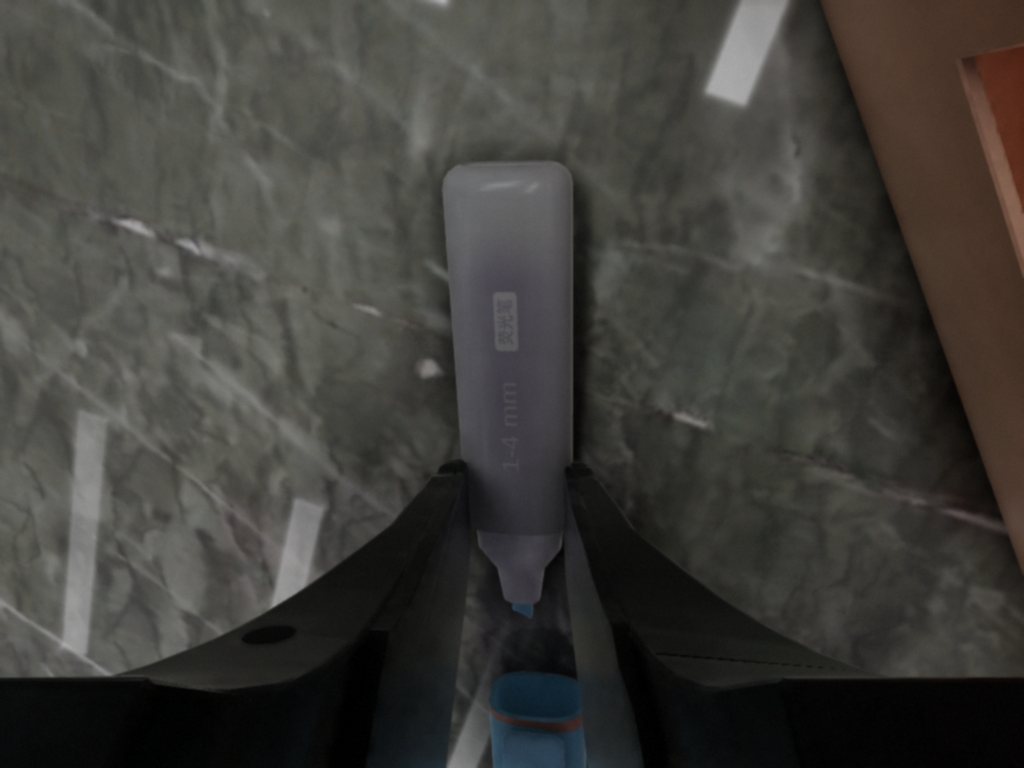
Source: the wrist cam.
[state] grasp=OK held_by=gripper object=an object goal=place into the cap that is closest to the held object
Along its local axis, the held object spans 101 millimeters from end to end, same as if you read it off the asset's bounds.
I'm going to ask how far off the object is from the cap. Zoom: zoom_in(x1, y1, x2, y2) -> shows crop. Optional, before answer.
zoom_in(410, 428, 750, 768)
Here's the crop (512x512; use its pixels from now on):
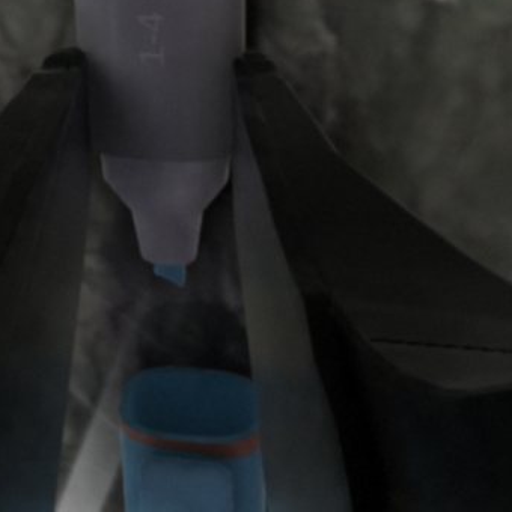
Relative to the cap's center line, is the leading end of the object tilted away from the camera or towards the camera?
away
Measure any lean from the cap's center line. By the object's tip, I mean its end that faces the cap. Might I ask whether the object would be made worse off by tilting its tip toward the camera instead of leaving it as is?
No
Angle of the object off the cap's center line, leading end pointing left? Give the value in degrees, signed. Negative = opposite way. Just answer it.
0
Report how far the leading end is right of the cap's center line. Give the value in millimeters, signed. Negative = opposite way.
-2.0
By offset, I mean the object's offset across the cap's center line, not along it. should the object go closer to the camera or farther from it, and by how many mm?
closer to the camera, 3.1 mm
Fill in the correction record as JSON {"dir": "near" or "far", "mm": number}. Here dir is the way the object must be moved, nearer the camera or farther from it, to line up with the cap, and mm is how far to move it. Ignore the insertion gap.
{"dir": "near", "mm": 3.1}
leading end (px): (176, 282)
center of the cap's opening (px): (192, 403)
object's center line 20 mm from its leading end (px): (172, 176)
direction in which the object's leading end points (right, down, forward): [0.03, 0.92, 0.39]
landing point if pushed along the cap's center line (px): (179, 388)
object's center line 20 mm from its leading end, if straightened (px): (172, 171)
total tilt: 3 degrees
